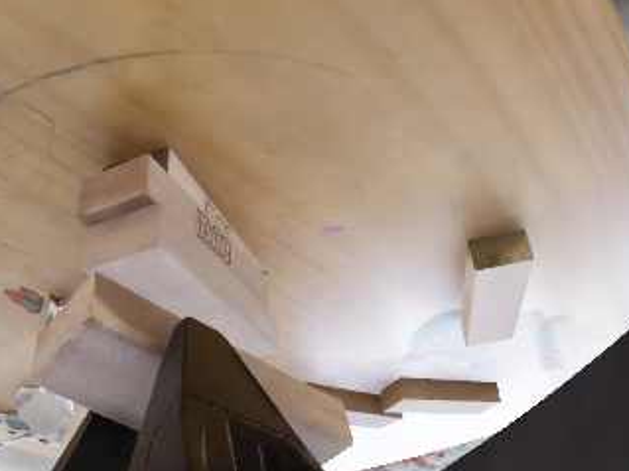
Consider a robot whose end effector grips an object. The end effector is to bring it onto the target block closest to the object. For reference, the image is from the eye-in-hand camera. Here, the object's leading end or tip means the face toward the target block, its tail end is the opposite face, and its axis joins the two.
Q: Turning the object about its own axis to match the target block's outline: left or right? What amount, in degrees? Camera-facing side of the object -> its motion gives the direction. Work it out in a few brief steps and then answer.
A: Across its leading end, its midline runs from (64, 303) to (309, 424)
Matched to the target block, that would run from (107, 271) to (269, 446)
So it's rolled about 20° left
Final answer: right, 20°
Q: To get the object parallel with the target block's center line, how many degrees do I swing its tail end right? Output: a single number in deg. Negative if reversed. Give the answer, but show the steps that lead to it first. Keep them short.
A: Leading end at (201, 373)
10 mm back along its center line: (203, 406)
If it were straight, that would be at (200, 413)
The difference has a component of 3.2 px right
At about 4.39 px/mm, that's 3.2 / 4.39 = 0.7 mm
Its tail end leans asin(0.7 / 10) = 4° that way, so its leading end points left
Final answer: -4
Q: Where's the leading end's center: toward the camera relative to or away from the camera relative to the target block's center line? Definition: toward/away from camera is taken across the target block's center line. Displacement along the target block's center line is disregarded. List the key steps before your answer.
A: Leading end at (201, 373), target block at (191, 317)
Gap along the axis ≈ 30.6 mm
Pushed straight on, it lands at (203, 265)
Its miss has a component of 52.3 px toward the camera
Scale that way ≈ 1.72 px/mm
Offset = 52.3 / 1.72 = 30.4 mm
Final answer: toward
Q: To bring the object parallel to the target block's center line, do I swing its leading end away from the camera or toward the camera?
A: toward
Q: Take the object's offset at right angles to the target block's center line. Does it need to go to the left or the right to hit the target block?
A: left
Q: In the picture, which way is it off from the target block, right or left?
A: right
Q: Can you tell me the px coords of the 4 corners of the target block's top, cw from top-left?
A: (78, 270), (158, 245), (280, 352), (214, 367)
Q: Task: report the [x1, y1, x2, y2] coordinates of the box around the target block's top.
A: [78, 245, 280, 367]
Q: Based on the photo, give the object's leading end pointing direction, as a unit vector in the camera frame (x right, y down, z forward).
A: [-0.04, -0.54, 0.84]
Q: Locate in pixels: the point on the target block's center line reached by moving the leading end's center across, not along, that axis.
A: (188, 413)
